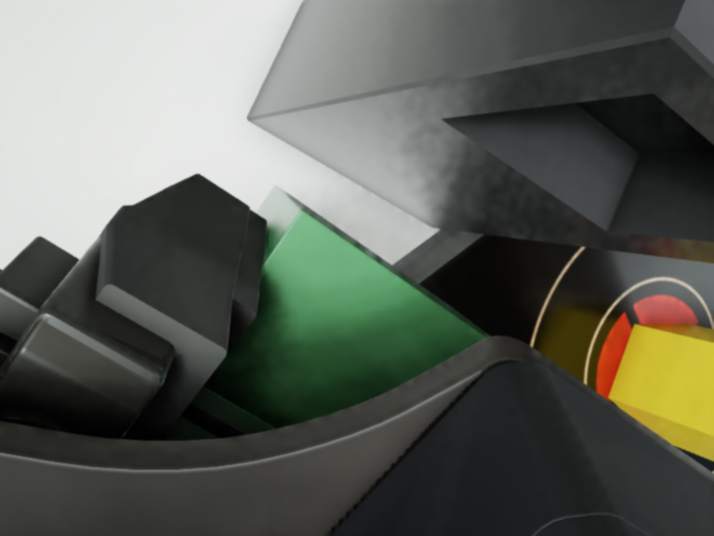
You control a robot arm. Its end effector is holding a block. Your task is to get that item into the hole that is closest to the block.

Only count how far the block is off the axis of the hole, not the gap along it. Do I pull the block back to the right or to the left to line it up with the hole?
right

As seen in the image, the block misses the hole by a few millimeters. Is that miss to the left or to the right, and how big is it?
To the left, 25.4 mm

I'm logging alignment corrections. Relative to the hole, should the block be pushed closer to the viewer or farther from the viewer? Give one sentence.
It should be pushed closer to the viewer.

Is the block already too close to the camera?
No

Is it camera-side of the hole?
No.

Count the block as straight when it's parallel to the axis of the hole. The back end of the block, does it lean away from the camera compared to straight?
Yes

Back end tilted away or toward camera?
away

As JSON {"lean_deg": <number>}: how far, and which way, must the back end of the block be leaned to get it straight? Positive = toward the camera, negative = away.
{"lean_deg": 6}

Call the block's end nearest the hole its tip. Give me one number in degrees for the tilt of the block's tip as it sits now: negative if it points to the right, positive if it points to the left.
-12°

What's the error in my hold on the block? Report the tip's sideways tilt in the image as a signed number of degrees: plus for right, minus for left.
12°
